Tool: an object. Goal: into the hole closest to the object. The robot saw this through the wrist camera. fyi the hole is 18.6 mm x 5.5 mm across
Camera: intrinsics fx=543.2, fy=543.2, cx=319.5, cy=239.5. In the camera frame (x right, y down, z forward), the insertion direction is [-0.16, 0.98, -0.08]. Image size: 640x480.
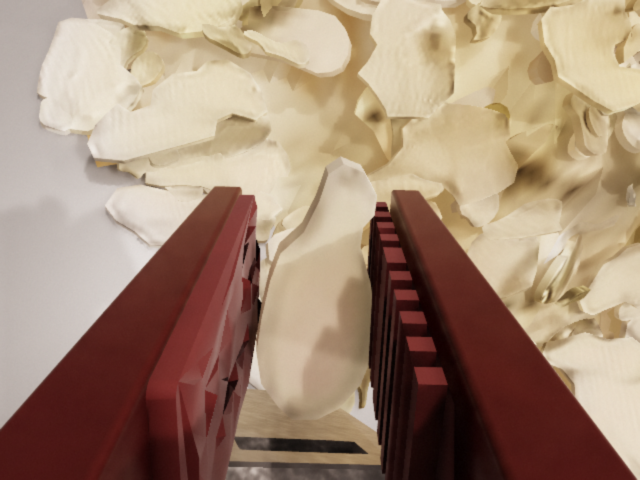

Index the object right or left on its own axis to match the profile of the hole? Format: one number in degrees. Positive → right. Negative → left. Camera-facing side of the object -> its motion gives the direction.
5
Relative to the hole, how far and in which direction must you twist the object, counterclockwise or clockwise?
Twist it 5° counterclockwise.
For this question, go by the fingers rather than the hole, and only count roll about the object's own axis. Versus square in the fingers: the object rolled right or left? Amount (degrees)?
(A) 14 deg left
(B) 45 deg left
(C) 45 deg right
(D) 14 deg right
D
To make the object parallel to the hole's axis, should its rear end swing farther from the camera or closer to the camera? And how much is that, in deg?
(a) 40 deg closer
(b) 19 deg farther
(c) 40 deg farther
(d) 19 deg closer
b
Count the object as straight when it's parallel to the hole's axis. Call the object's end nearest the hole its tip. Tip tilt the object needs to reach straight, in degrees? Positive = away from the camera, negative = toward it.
-19°
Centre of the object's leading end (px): (306, 414)
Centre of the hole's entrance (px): (301, 445)
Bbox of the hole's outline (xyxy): [230, 436, 370, 454]
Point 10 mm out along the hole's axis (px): (312, 371)
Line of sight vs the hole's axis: 74 deg
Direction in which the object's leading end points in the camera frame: [-0.15, 0.96, 0.25]
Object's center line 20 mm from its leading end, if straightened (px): (329, 269)
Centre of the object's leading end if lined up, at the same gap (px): (306, 414)
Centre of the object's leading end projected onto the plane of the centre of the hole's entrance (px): (301, 445)
